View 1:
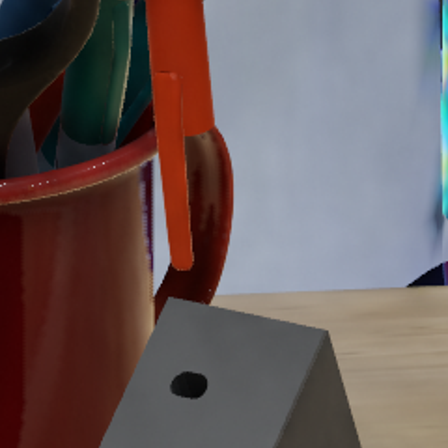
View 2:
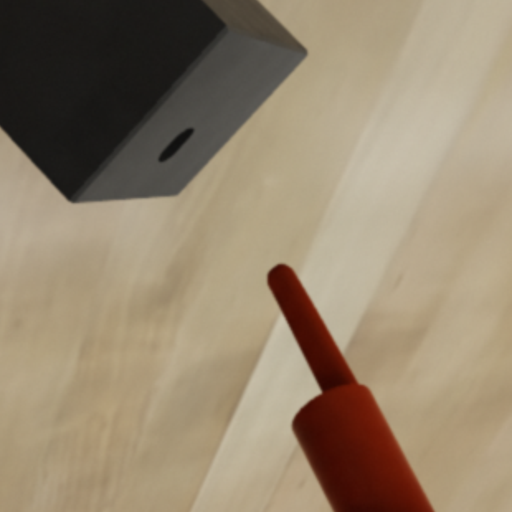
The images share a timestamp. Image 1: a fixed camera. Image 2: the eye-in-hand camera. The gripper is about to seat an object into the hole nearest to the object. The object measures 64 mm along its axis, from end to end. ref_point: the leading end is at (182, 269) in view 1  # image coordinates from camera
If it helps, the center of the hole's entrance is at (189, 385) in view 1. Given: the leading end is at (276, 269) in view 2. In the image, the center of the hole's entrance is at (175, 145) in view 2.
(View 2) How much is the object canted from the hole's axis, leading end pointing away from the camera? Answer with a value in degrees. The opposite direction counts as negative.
27
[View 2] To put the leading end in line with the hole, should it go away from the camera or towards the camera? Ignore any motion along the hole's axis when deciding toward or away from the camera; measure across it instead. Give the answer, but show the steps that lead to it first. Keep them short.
View 2: leading end at (276, 269), hole at (175, 145)
View 1: leading end at (182, 269), hole at (189, 385)
Let g be the gap along the axis, d the offset away from view 2's camera, and s the offset to the right in view 2
s ≈ -1.6 mm
In view 2 it looks 19.3 mm out along the axis: 0.96 g + 0.26 d = 19.3
In view 1 it looks 4.8 mm across the axis (right is positive): -0.78 d + 0.63 s = 4.8
Solving: g = 22.1 mm, d = -7.4 mm
=> Away
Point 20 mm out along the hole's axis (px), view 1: (165, 313)
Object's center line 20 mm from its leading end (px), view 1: (172, 154)
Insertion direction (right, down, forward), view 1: [0.14, 0.56, 0.82]
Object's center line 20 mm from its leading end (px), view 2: (345, 399)
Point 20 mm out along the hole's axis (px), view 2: (280, 255)
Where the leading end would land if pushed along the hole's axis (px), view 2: (155, 142)
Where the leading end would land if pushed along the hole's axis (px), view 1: (208, 348)
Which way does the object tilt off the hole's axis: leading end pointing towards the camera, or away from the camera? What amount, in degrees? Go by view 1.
27° towards
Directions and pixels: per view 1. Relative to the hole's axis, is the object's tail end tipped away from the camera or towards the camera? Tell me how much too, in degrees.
27° away
